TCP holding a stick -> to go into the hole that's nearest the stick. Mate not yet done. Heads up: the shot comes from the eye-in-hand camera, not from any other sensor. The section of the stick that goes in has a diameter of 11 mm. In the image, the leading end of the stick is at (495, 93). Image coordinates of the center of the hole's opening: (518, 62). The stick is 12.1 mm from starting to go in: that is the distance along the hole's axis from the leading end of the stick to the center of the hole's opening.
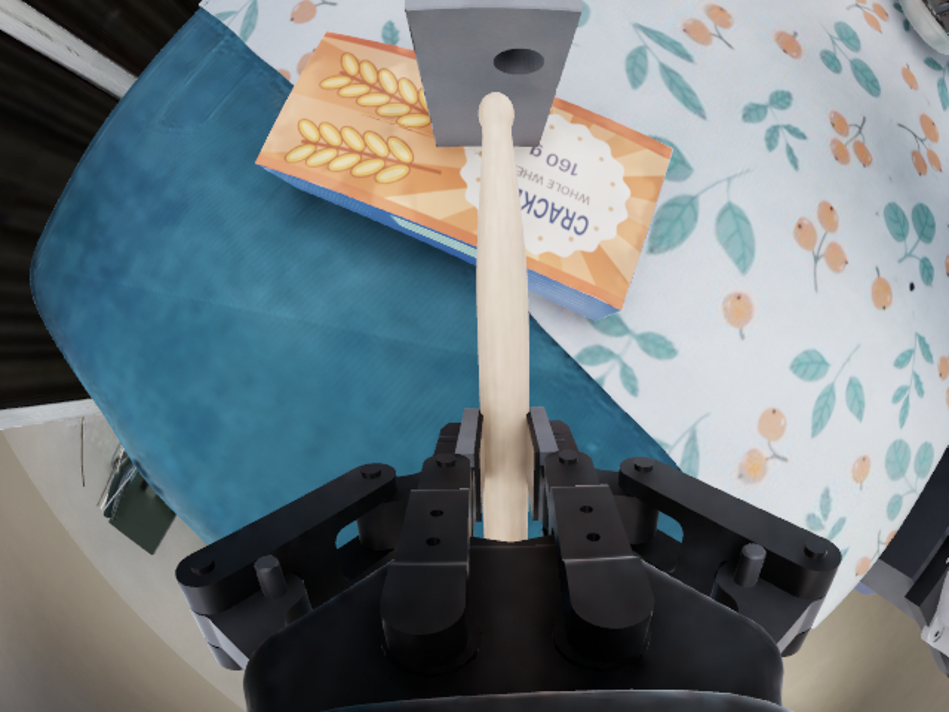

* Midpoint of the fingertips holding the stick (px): (504, 442)
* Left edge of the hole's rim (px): (493, 62)
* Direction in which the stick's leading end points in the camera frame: [-0.03, -0.98, -0.20]
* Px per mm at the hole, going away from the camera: 1.6
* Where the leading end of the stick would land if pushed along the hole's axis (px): (494, 62)
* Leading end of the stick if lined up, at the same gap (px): (520, 92)

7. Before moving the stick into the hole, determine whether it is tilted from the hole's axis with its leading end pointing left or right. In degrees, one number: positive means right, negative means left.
-1

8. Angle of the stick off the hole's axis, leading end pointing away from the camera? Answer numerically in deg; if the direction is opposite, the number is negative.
-9

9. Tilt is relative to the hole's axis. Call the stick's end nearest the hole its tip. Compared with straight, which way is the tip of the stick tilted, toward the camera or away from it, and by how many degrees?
Toward the camera, 9°
